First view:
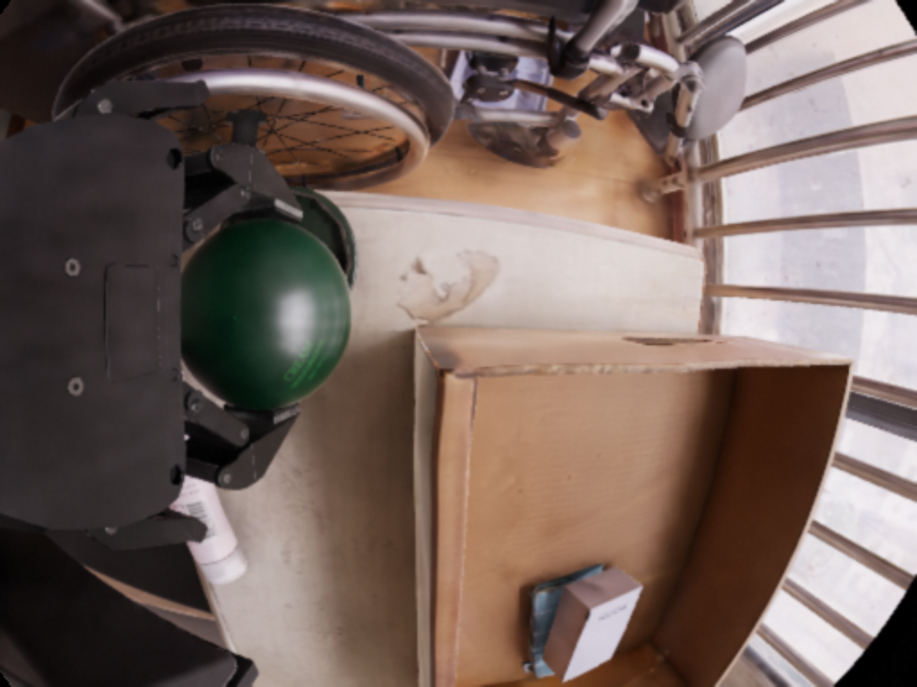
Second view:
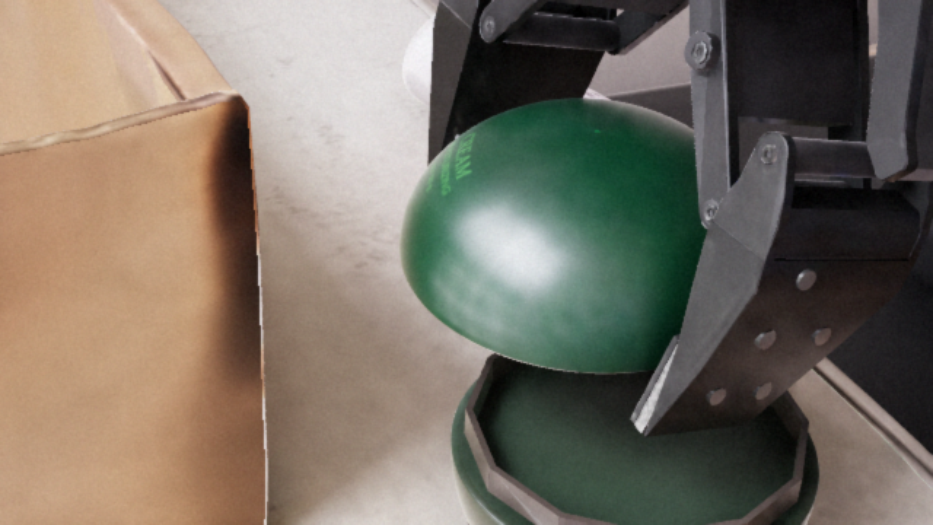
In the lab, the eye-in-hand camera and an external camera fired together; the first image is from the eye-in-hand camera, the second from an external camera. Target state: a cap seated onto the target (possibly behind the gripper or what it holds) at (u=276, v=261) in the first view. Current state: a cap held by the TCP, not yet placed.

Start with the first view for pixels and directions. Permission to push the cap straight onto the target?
Not yet. Tilt the cap's rear end 3° down in the image and 2° away from the camera, pivoting on its leading end. Shift the cap 22.4 mm up in the image. Then slide it straight on.
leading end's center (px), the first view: (259, 314)
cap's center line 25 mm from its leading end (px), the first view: (239, 316)
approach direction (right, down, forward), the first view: [-0.18, -0.15, 0.97]
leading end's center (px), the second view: (584, 253)
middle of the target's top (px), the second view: (637, 415)
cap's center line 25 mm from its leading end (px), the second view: (595, 150)
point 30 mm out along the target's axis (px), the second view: (654, 294)
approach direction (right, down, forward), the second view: [-0.04, 0.83, 0.56]
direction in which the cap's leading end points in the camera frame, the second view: [-0.04, 0.80, 0.61]
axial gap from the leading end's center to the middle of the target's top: 26.4 mm
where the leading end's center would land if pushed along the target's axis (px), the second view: (573, 356)
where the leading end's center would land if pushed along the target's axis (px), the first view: (277, 310)
